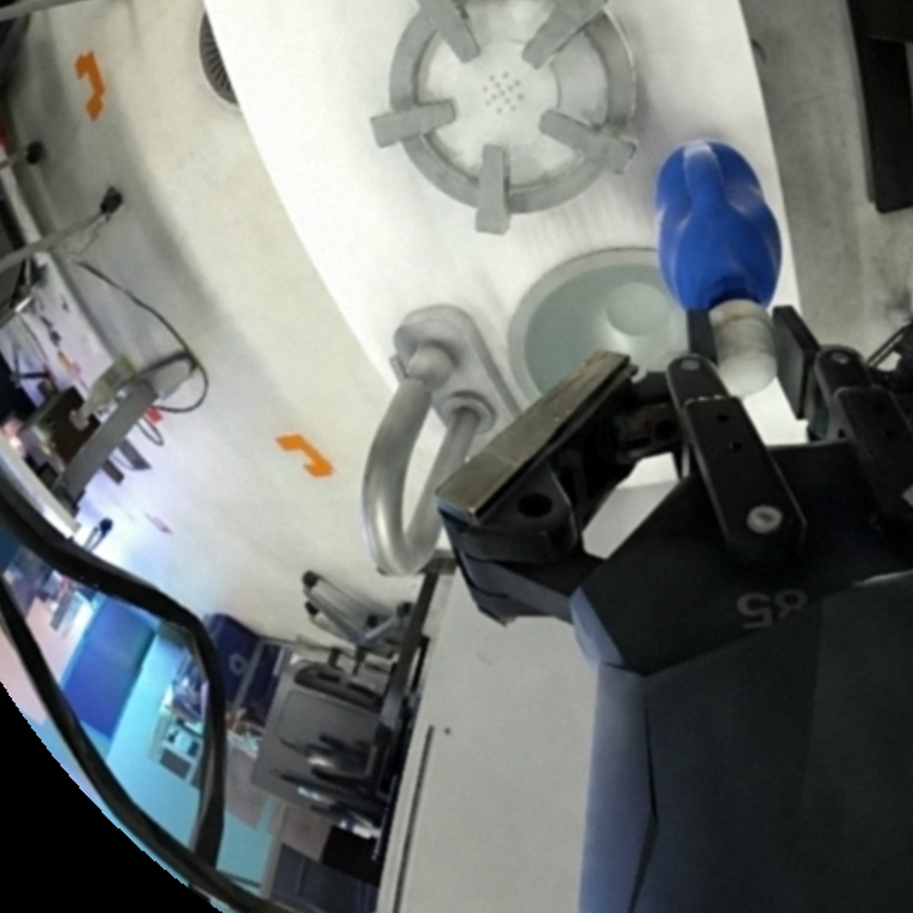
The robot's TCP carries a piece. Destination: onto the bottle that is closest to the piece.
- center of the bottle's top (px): (733, 310)
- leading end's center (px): (737, 329)
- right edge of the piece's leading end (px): (772, 321)
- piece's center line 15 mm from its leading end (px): (743, 356)
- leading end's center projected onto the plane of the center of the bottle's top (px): (734, 316)
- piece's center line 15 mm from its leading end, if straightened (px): (742, 356)
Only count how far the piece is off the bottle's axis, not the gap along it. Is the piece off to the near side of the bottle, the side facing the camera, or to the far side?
far
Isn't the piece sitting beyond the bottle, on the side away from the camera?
Yes
